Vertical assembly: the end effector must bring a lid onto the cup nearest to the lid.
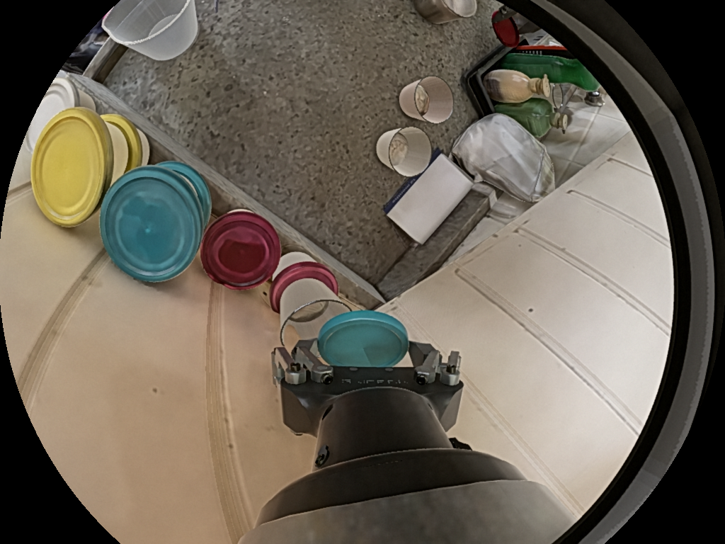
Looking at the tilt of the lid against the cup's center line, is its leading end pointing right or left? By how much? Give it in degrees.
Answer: 24° right
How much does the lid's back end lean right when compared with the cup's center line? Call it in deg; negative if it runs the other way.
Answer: -24
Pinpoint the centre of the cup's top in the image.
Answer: (319, 332)
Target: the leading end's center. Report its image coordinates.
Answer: (363, 342)
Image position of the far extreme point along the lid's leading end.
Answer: (372, 366)
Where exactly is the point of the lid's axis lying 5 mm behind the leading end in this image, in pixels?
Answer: (363, 347)
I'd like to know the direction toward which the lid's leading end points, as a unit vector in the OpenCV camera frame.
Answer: [-0.02, -0.57, 0.82]
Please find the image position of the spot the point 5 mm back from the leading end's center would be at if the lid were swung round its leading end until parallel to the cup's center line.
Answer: (365, 346)
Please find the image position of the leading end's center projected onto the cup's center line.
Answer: (330, 356)
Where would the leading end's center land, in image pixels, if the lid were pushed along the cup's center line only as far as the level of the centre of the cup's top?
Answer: (349, 320)
